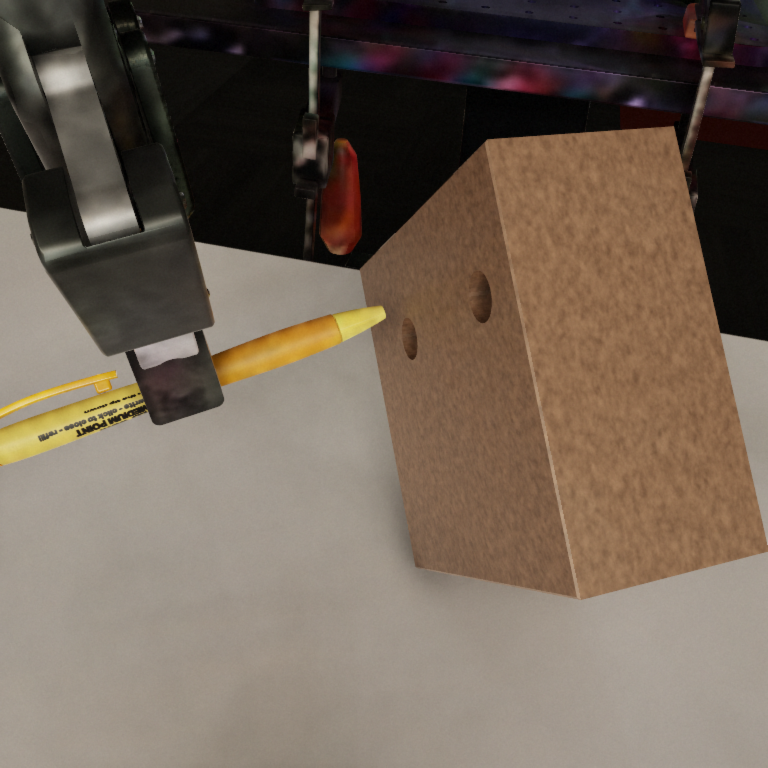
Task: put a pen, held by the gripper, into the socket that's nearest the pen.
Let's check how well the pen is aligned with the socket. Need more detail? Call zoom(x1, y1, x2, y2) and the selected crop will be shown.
zoom(290, 210, 500, 420)
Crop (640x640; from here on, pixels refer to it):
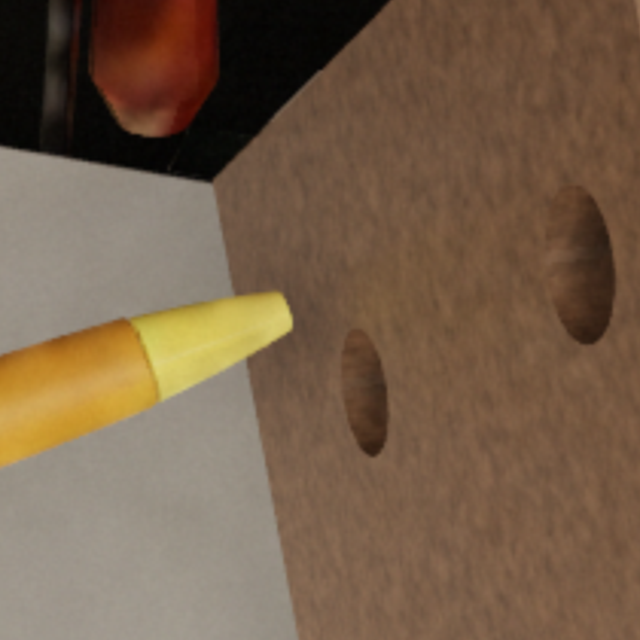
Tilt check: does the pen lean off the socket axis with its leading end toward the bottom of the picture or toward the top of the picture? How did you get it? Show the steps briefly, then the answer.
Leading end at [285, 309]
20 mm back along its center line: [100, 375]
If it were straight, that would be at [95, 334]
The difference has a component of 40.9 px toward the bottom of the picture
At about 10.11 px/mm, that's 40.9 / 10.11 = 4.0 mm
Its rear end leans asin(4.0 / 20) = 12° that way, so its leading end points toward the top of the picture
So: up
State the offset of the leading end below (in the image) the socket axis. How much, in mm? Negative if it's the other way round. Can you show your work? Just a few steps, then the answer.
Leading end at [285, 309], socket at [364, 392]
Gap along the axis ≈ 5.0 mm
Pushed straight in, it lands at [332, 303]
Its miss has a component of 92.5 px toward the top of the picture
Scale that way ≈ 9.97 px/mm
Offset = 92.5 / 9.97 = 9.3 mm
So: -9.3
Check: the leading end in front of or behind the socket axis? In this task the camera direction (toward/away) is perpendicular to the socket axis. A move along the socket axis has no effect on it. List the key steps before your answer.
Leading end at [285, 309], socket at [364, 392]
Gap along the axis ≈ 5.0 mm
Pushed straight in, it lands at [332, 303]
Its miss has a component of 19.9 px away from the viewer
Scale that way ≈ 3.35 px/mm
Offset = 19.9 / 3.35 = 5.9 mm
So: behind
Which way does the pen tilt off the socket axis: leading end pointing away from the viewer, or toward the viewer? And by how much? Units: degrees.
toward, 8 degrees
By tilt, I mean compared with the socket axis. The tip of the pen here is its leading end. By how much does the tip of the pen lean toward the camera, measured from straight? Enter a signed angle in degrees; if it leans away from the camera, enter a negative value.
8°
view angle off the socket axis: 70 degrees
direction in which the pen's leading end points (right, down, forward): [0.93, -0.34, 0.16]
